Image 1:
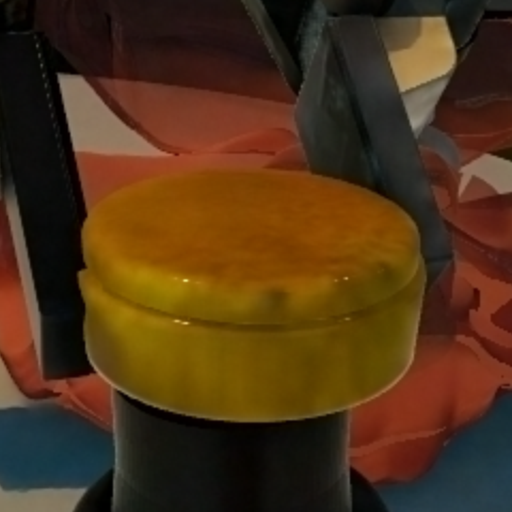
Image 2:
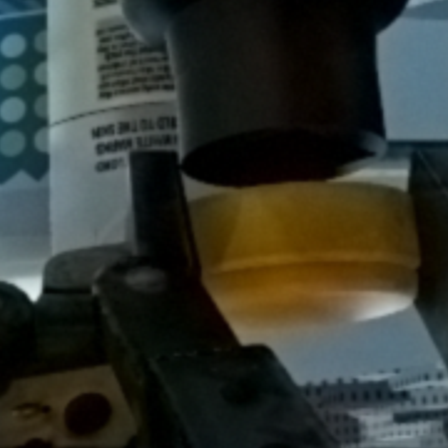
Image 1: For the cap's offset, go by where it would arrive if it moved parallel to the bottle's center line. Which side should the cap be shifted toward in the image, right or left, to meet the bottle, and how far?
Left, 2.4 mm
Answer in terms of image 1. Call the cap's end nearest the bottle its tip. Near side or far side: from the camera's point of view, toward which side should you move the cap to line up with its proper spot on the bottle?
Far side
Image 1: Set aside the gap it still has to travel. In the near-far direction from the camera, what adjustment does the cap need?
Move it farther from the camera.
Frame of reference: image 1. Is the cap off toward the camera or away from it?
toward
